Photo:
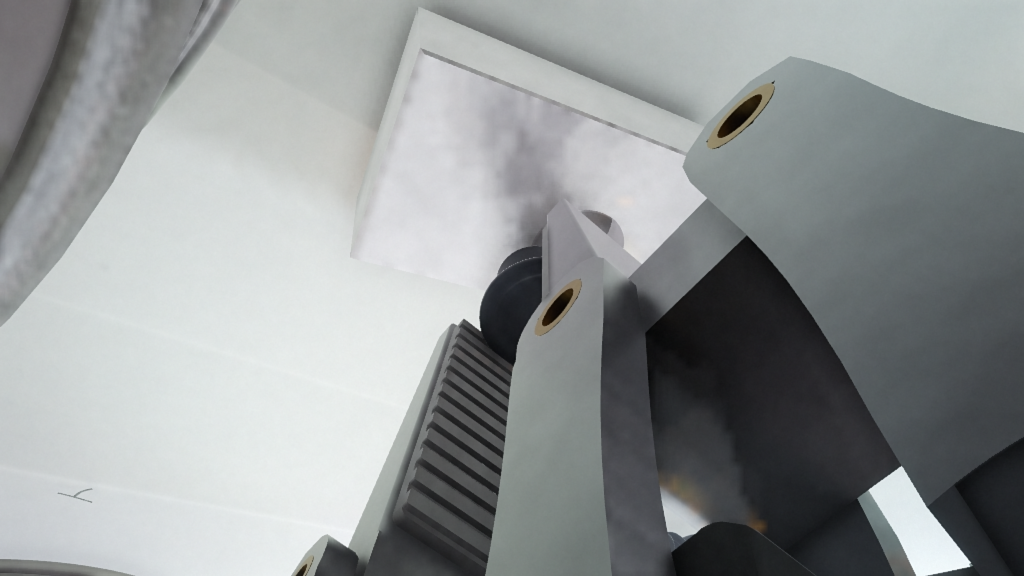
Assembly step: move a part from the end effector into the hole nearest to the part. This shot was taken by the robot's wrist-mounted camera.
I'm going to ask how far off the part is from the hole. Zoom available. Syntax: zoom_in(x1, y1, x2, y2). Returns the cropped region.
zoom_in(410, 70, 770, 430)
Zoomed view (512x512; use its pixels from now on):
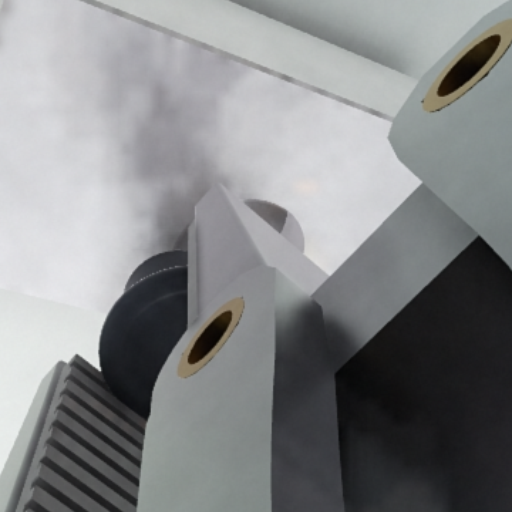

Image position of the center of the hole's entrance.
(237, 256)

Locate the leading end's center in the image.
(175, 297)

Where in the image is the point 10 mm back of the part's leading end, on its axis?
(183, 328)

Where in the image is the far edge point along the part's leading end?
(189, 341)

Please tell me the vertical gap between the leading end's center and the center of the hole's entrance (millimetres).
5 mm

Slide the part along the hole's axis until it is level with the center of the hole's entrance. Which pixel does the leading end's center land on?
(169, 275)

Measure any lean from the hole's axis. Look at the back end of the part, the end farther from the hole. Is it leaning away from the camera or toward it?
Toward it

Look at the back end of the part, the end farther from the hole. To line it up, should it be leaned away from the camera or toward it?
Away
